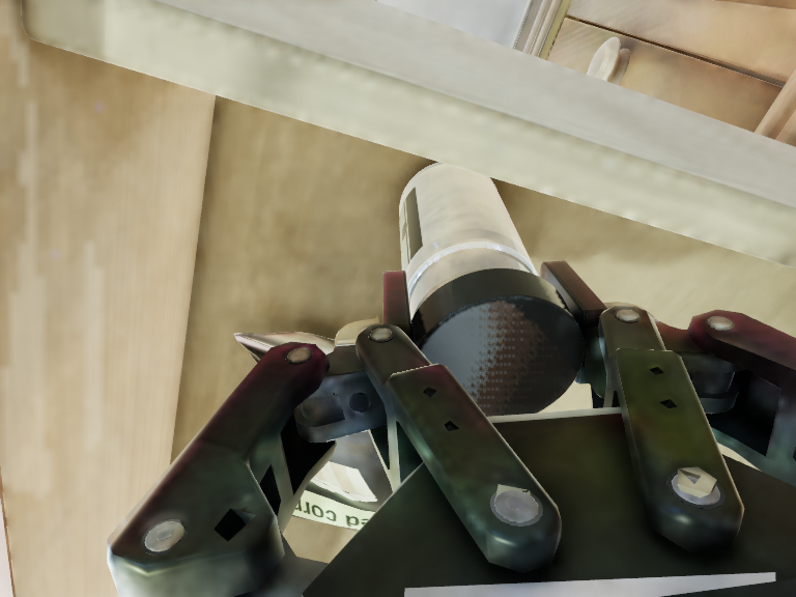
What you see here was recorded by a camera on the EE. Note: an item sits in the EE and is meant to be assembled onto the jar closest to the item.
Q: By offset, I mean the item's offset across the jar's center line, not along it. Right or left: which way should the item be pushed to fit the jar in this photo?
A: It should be pushed to the left.
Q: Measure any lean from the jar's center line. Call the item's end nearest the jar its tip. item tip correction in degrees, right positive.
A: 4
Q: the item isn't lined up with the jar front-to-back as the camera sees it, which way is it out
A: forward, toward the camera
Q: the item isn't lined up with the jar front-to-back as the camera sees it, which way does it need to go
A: back, away from the camera
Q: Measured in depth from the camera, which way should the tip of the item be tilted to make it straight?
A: Away from the camera
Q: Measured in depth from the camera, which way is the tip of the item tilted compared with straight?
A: Toward the camera
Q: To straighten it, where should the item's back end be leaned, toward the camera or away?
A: It should be leaned toward the camera.
